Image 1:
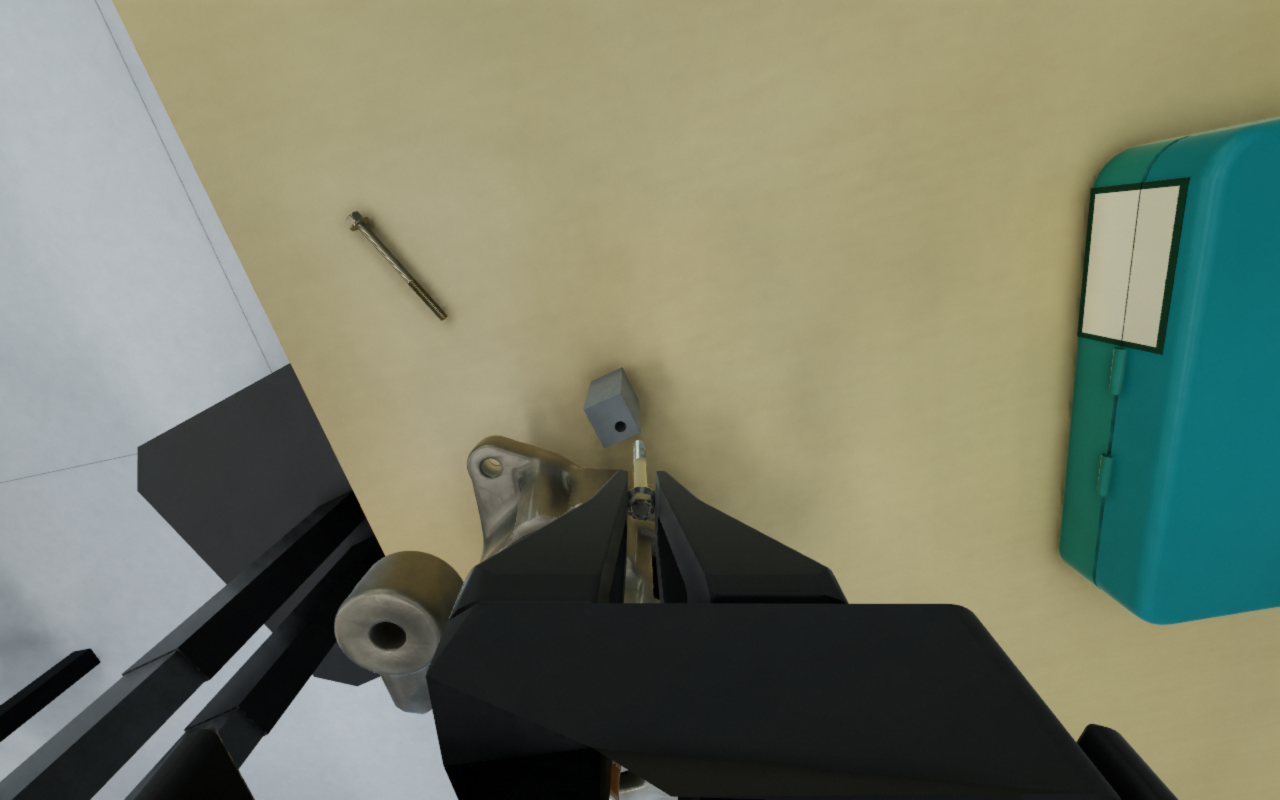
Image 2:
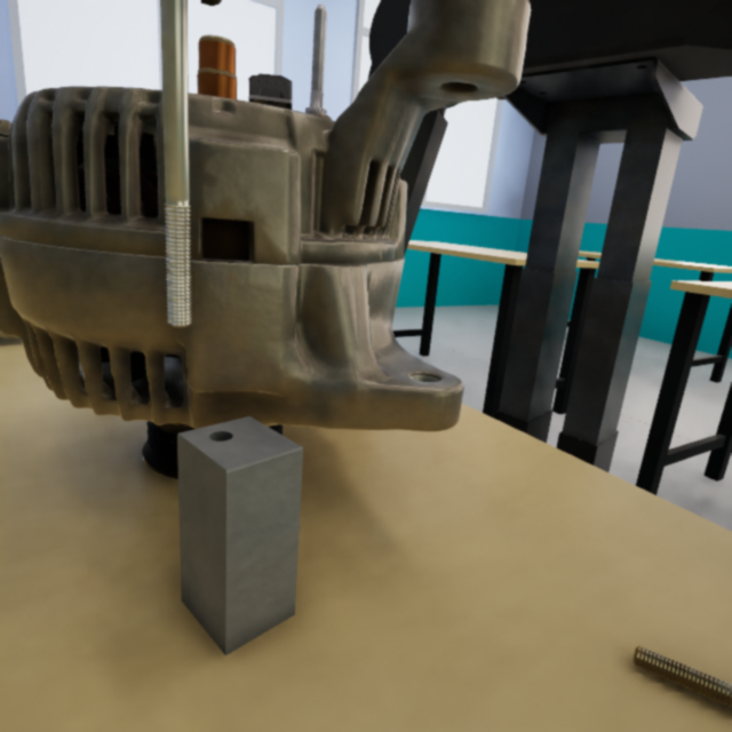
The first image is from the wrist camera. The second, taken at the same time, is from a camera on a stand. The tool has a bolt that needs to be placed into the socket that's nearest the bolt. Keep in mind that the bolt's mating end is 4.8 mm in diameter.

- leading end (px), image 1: [639, 444]
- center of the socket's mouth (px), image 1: [620, 426]
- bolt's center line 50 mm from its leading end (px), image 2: [174, 48]
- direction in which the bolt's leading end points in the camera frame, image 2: [-0.12, 0.92, 0.38]
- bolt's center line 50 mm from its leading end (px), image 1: [640, 491]
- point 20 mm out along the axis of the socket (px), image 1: [619, 443]

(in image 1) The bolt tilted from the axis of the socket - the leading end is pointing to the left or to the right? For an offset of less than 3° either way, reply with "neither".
neither
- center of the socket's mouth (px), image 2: [221, 436]

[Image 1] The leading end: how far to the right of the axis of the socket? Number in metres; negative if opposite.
0.0085
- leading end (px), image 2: [179, 324]
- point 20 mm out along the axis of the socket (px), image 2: [221, 354]
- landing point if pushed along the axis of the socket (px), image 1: [638, 421]

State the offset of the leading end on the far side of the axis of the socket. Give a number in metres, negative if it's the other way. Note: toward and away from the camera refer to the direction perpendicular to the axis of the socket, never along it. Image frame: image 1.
-0.0027

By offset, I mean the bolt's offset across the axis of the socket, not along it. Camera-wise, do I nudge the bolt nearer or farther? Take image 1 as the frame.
farther
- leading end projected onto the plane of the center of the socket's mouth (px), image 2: [182, 443]

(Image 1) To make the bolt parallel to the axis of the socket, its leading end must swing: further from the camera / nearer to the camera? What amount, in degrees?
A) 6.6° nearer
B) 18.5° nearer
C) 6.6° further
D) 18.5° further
A

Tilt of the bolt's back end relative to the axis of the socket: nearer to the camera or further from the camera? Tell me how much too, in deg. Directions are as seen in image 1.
nearer, 6.6°

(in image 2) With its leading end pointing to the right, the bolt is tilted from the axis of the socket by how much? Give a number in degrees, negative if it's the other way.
-0.4
